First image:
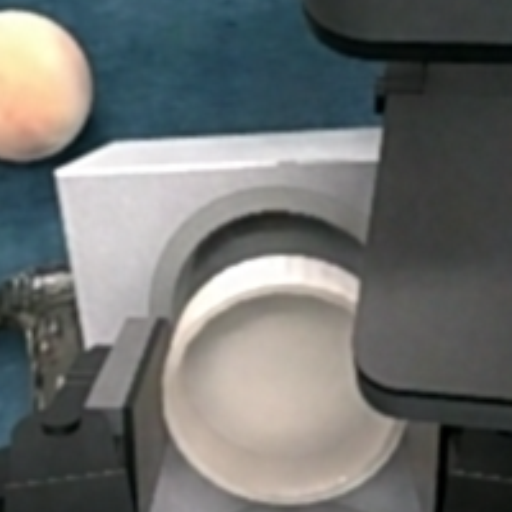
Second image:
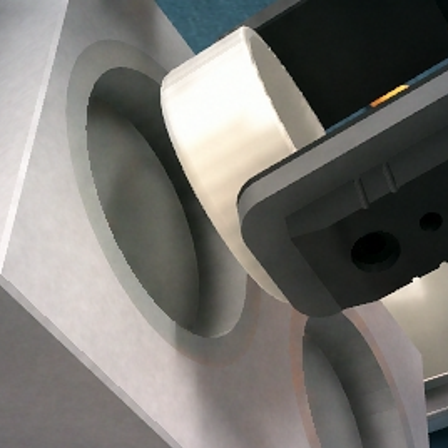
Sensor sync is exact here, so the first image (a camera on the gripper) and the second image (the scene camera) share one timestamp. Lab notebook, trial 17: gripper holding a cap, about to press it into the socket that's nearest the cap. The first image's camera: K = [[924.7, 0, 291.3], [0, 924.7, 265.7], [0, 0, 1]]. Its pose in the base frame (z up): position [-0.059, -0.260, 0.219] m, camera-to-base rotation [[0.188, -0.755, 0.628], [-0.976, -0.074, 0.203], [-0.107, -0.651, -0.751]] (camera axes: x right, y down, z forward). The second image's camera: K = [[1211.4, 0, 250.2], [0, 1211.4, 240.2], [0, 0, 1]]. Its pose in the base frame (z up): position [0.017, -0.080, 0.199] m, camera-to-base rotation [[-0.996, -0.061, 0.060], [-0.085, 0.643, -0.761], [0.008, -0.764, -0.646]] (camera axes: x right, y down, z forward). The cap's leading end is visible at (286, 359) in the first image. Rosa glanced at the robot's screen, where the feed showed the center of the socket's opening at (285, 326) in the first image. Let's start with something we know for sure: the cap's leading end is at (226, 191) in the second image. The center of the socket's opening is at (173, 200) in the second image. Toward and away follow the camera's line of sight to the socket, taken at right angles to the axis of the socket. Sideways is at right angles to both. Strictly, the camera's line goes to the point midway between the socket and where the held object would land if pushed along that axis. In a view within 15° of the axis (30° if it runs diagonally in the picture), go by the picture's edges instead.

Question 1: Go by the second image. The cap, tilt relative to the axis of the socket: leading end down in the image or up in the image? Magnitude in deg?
down, 6.7°
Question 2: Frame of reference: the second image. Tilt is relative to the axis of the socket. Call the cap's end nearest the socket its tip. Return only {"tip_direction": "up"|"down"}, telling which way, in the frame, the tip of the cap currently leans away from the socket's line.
{"tip_direction": "down"}
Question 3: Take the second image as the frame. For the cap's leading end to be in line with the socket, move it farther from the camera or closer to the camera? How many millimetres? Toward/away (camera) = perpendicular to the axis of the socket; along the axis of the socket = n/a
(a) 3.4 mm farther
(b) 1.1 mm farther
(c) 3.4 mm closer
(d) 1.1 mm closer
c
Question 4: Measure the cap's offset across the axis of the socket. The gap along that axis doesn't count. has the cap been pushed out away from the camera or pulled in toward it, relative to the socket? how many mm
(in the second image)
pushed out away from the camera, 3.4 mm
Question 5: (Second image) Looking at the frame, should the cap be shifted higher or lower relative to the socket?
Higher
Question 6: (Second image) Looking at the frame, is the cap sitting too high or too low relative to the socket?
Too low
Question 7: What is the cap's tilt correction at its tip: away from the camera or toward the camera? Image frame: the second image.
The tip needs 10.2° away from the camera.
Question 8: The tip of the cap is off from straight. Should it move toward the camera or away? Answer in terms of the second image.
away
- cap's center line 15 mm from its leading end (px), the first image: (285, 397)
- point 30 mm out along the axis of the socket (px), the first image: (242, 397)
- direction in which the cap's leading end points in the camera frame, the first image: [0.01, -0.32, 0.95]
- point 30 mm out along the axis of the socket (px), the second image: (346, 127)
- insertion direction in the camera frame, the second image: [-0.86, 0.34, 0.38]
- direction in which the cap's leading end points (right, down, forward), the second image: [-0.85, 0.47, 0.22]
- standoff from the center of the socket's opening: 7.3 mm
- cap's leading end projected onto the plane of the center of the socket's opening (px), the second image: (186, 208)
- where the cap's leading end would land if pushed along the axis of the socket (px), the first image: (295, 343)
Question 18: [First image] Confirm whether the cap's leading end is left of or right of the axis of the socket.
right
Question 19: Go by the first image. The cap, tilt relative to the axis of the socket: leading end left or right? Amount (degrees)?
left, 10.6°
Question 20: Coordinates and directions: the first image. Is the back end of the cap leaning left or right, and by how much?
Right, 10.6°
